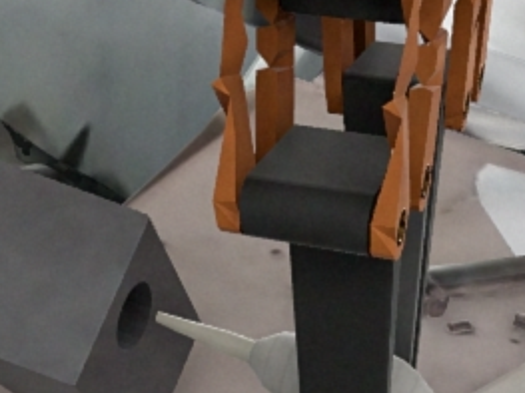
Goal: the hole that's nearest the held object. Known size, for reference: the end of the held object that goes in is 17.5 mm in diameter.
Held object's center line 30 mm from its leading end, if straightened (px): (260, 354)
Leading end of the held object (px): (157, 316)
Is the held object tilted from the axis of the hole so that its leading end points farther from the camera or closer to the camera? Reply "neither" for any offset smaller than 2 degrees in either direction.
neither
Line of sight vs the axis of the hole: 68 degrees
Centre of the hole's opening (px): (134, 317)
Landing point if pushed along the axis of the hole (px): (134, 308)
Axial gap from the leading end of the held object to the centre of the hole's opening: 6.8 mm
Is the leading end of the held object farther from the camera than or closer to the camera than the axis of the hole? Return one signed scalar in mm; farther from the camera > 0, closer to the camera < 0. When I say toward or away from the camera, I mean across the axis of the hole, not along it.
-1.8
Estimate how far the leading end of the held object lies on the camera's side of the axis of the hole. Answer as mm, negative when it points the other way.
1.8
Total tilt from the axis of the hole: 0 degrees
